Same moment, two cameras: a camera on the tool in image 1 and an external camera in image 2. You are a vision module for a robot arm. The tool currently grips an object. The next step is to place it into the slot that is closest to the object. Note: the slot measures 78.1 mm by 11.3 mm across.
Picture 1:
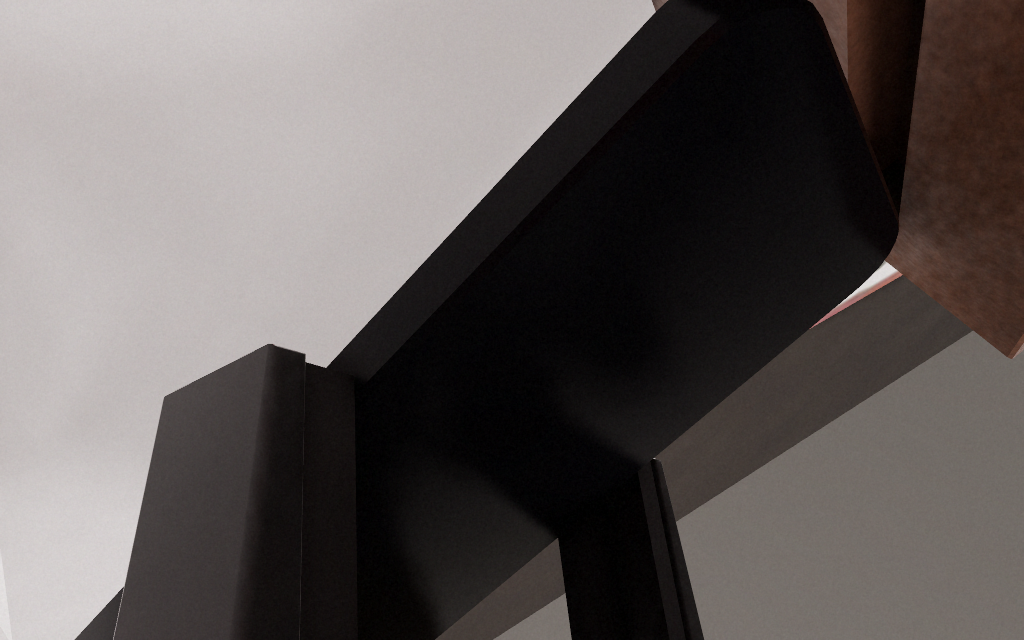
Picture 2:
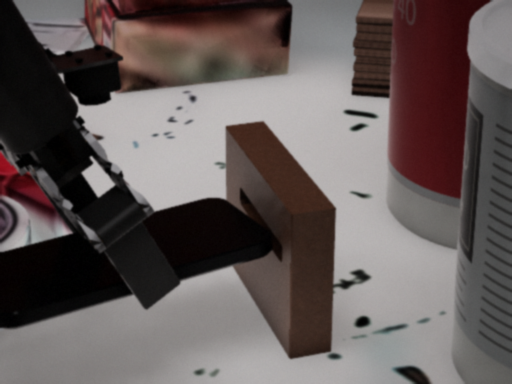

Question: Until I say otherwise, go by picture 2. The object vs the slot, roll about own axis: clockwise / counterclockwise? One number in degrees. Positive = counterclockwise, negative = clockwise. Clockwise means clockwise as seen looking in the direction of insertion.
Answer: 5.4

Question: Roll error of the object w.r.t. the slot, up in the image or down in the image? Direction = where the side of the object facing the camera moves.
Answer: up

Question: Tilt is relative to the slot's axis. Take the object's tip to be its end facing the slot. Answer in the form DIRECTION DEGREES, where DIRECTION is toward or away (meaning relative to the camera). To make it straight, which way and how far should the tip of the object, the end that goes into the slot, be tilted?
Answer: toward 6.9

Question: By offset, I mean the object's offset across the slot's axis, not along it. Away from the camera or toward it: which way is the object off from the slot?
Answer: away

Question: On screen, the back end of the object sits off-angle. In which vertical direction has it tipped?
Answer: Down
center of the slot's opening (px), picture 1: [878, 98]
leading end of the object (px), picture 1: [850, 125]
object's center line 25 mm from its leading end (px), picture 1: [713, 249]
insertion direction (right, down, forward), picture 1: [0.74, -0.66, -0.13]
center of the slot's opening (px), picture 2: [260, 223]
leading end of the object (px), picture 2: [249, 222]
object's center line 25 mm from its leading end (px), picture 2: [209, 233]
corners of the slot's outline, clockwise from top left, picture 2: [239, 186], [282, 246], [282, 264], [240, 203]
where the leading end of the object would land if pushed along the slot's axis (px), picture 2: [259, 220]
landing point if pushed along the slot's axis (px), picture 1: [885, 95]
